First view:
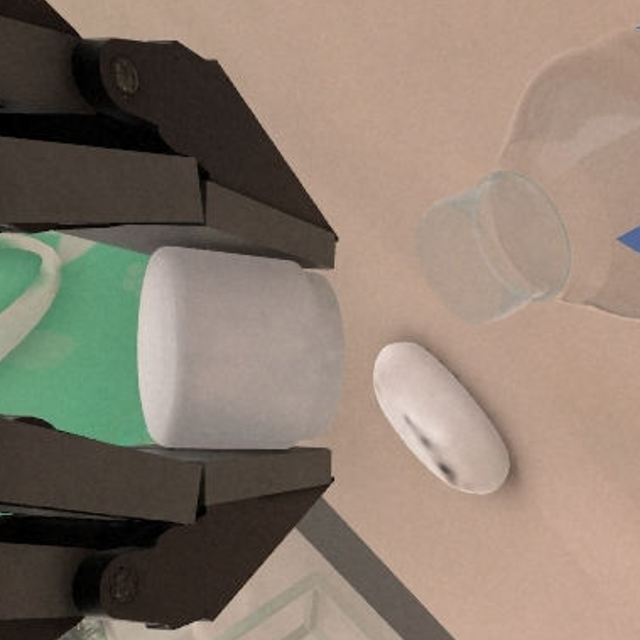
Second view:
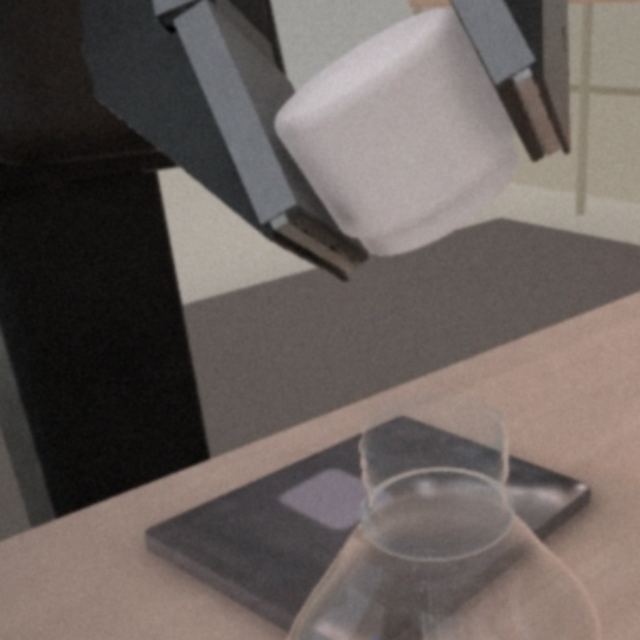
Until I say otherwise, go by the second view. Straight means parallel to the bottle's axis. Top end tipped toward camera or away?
toward
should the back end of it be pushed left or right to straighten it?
right
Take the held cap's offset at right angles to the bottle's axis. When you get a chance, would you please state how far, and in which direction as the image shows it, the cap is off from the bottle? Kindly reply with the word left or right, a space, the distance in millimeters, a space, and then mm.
right 3 mm
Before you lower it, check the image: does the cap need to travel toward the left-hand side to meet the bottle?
Yes
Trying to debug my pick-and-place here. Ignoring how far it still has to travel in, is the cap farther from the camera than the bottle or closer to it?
Farther
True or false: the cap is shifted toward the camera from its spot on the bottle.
False
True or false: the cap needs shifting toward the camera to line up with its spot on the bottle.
True
